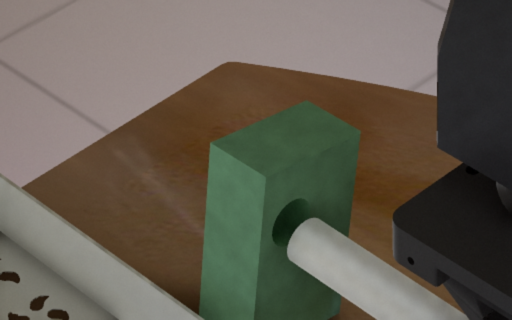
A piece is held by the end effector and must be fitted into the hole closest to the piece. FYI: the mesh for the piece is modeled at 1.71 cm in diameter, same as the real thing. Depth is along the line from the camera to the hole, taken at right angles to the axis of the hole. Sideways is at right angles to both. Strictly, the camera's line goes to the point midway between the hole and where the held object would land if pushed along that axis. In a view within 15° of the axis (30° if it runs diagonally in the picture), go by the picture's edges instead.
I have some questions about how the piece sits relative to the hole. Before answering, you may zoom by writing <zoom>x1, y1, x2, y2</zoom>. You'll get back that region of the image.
<zoom>220, 100, 440, 320</zoom>
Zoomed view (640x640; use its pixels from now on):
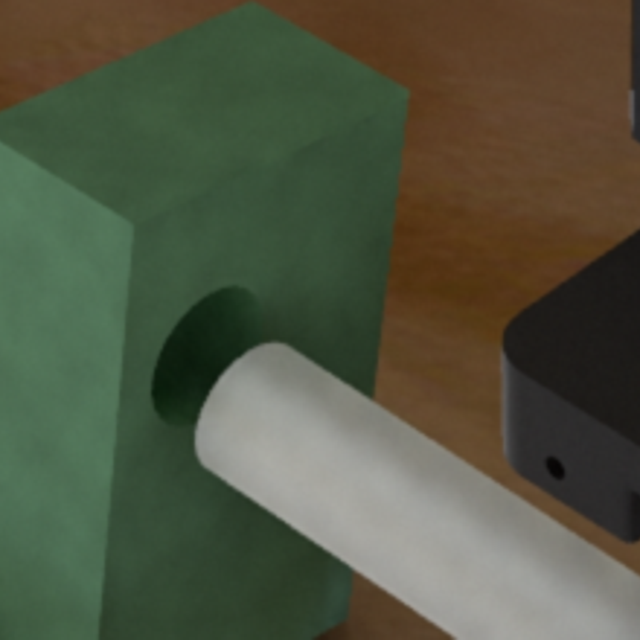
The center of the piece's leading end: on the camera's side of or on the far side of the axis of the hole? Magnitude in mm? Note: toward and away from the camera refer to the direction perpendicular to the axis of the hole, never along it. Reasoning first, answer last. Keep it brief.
Leading end at (248,407), hole at (207,356)
Gap along the axis ≈ 4.2 mm
Pushed straight in, it lands at (222,391)
Its miss has a component of 30.9 px away from the camera
Scale that way ≈ 4.75 px/mm
Offset = 30.9 / 4.75 = 6.5 mm
So: 6.5 mm to the far side
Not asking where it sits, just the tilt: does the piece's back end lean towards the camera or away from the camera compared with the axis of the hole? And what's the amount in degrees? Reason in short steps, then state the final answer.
If it were straight, the piece would be seen about 57° from end-on
It's seen about 57° from end-on
Its back end leans 57 - 57 = 0°
So: 0°
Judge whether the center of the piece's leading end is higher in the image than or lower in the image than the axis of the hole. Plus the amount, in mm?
2.5 mm lower
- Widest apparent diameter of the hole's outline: 157 px
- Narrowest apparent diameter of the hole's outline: 87 px
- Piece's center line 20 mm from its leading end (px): (370,489)
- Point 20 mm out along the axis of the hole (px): (331,434)
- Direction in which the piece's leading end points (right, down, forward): [-0.69, -0.44, 0.58]
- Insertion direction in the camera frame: [-0.69, -0.42, 0.58]
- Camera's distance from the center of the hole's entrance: 61.9 cm
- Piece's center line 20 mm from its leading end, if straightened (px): (372,486)
